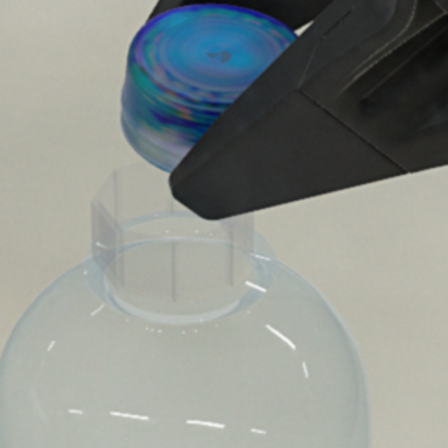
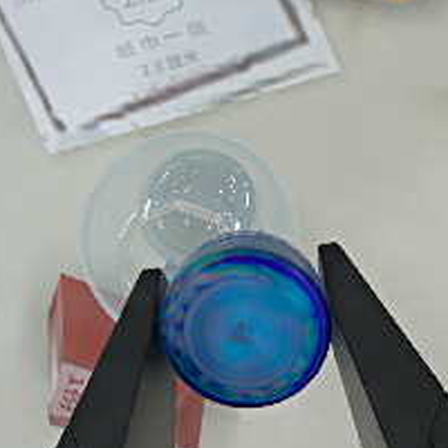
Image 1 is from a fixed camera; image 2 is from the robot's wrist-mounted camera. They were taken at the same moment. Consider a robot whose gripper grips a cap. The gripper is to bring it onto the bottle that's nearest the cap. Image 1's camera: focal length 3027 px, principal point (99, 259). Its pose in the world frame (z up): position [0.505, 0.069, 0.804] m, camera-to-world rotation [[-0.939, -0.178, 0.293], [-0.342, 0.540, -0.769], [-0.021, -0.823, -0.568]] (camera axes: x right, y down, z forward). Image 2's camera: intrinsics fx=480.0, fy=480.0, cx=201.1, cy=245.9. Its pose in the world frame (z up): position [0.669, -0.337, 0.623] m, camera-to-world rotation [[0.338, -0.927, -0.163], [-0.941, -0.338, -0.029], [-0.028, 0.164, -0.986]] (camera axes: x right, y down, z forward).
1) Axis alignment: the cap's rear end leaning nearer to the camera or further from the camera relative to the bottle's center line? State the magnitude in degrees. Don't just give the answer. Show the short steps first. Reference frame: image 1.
If it were straight, the cap would be seen about 58° from end-on
It's seen about 53° from end-on
Its rear end leans 58 - 53 = 5° nearer to the camera, so its leading end points further from the camera
Answer: 5° nearer
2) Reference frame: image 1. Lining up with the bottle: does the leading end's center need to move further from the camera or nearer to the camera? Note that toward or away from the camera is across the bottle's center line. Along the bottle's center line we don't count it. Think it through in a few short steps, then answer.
Image 1: leading end at (213, 126), bottle at (172, 198)
Image 2: leading end at (245, 303), bottle at (177, 265)
Let g be the gap along the axis, d the offset away from image 1's camera, and s the offset to the right in image 1
s ≈ 7.0 mm
In image 1 it looks 12.3 mm out along the axis: 0.83 g + 0.55 d = 12.3
In image 2 it looks 16.4 mm across the axis (right is positive): 0.94 d + 0.34 s = 16.4
Solving: g = 4.9 mm, d = 14.9 mm
Answer: Nearer
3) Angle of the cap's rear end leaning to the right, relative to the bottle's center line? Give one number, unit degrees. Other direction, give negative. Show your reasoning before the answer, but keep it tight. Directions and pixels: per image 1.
Leading end at (213, 126)
10 mm back along its center line: (218, 80)
If it were straight, that would be at (213, 77)
The difference has a component of 5.0 px to the right
At about 5.86 px/mm, that's 5.0 / 5.86 = 0.9 mm
Its rear end leans asin(0.9 / 10) = 5° that way, so its leading end points to the left
Answer: 5
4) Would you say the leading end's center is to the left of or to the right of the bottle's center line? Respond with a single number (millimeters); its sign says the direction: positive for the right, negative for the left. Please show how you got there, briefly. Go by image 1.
Leading end at (213, 126), bottle at (172, 198)
Gap along the axis ≈ 5.0 mm
Pushed straight on, it lands at (213, 150)
Its miss has a component of 40.8 px to the right
Scale that way ≈ 5.82 px/mm
Offset = 40.8 / 5.82 = 7.0 mm
Answer: 7.0
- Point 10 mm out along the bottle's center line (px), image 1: (172, 148)
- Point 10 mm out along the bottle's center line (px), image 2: (174, 275)
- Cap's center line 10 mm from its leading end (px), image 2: (244, 322)
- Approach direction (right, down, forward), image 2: [0.03, -0.16, 0.99]
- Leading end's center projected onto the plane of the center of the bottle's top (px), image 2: (244, 297)
